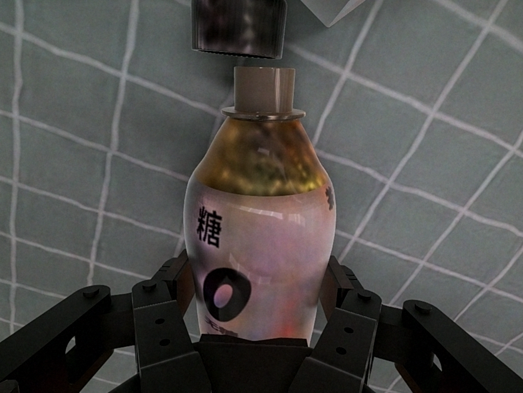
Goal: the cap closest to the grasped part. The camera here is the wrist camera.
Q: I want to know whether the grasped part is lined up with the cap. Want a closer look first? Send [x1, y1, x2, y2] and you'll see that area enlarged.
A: [160, 0, 420, 260]
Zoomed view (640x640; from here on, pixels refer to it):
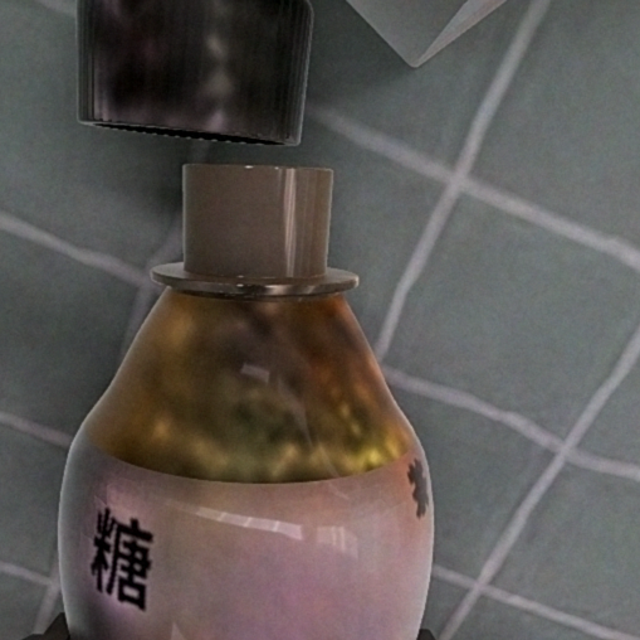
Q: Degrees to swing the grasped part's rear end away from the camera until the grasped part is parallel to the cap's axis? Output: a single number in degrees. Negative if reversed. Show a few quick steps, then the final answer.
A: If it were straight, the grasped part would be seen about 90° from end-on
It's seen about 89° from end-on
Its rear end leans 90 - 89 = 1° nearer to the camera, so its leading end points further from the camera
Final answer: 1
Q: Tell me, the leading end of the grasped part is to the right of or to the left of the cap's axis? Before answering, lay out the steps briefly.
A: Leading end at [258, 166], cap at [190, 134]
Gap along the axis ≈ 3.4 mm
Pushed straight in, it lands at [260, 140]
Its miss has a component of 70.6 px to the right
Scale that way ≈ 6.95 px/mm
Offset = 70.6 / 6.95 = 10.2 mm
Final answer: Right
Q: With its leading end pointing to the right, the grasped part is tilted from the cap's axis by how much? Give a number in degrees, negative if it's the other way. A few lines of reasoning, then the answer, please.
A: Leading end at [258, 166]
50 mm back along its center line: [249, 481]
If it were straight, that would be at [232, 477]
The difference has a component of 16.4 px to the right
At about 5.68 px/mm, that's 16.4 / 5.68 = 2.9 mm
Its rear end leans asin(2.9 / 50) = 3° that way, so its leading end points to the left
Final answer: -3
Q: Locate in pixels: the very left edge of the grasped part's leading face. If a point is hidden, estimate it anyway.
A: [182, 164]
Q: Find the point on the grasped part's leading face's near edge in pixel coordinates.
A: [262, 164]
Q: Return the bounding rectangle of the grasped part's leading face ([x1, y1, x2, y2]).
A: [183, 163, 333, 169]
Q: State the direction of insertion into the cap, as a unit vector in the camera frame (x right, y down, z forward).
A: [0.09, -0.91, -0.42]
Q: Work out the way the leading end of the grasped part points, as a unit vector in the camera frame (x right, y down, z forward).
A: [0.03, -0.92, -0.39]
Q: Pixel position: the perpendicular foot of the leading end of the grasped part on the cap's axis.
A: [188, 160]
